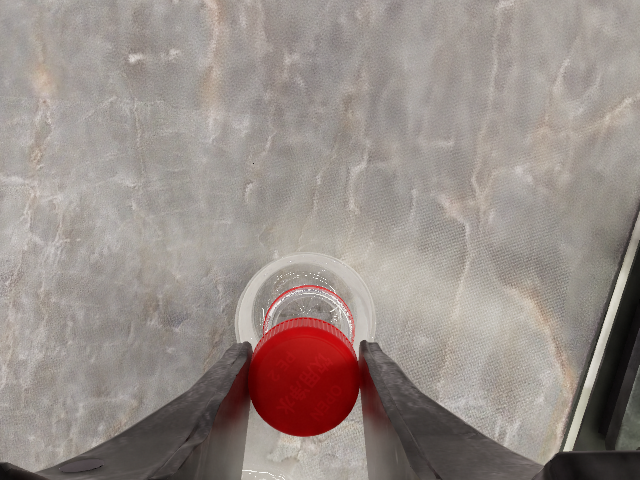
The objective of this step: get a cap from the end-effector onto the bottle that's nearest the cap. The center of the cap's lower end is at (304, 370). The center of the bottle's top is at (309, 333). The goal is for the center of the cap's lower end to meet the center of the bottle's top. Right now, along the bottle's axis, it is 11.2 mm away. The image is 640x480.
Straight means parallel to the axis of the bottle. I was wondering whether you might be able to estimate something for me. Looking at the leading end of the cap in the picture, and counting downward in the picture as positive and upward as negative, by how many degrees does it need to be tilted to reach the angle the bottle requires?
+9°
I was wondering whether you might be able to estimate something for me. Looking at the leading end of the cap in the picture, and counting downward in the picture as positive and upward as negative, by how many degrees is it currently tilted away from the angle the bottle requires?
-9°
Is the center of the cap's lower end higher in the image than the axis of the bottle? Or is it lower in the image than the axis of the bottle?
Lower
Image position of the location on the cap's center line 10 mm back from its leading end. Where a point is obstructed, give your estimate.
(304, 382)
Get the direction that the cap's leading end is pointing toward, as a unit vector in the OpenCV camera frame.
[-0.03, -0.06, 1.00]
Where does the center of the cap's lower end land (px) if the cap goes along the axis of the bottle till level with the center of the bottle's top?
(303, 365)
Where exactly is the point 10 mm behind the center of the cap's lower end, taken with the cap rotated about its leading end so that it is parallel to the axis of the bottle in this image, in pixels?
(304, 376)
